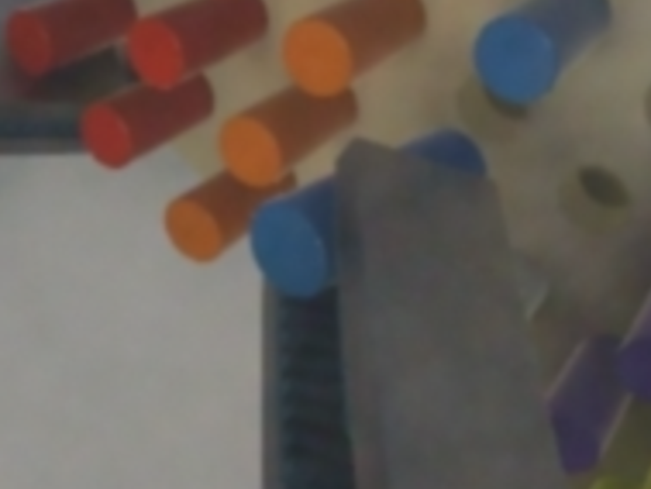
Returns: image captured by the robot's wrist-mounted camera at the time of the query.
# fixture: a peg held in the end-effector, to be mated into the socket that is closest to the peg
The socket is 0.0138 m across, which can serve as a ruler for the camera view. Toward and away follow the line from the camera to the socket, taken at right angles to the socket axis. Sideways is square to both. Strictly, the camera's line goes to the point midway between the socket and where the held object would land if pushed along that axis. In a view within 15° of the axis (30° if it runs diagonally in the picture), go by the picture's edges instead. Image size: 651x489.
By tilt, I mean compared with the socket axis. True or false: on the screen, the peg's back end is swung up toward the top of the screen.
True

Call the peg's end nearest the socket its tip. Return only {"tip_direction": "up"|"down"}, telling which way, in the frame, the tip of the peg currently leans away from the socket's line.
{"tip_direction": "down"}

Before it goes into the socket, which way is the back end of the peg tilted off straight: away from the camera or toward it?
The back end is tilted 4° away from the camera.

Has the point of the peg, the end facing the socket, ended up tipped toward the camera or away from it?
Toward the camera

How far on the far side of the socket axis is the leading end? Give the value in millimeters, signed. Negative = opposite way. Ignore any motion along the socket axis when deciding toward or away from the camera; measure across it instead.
-5.0

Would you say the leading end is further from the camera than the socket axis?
no
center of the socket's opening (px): [491, 107]
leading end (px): [452, 168]
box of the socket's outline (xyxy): [458, 72, 525, 141]
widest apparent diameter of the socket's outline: 73 px
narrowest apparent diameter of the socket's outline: 62 px
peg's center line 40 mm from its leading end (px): [286, 250]
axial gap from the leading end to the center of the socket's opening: 30.5 mm
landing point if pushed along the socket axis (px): [520, 105]
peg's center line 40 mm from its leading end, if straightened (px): [326, 280]
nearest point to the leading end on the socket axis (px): [420, 169]
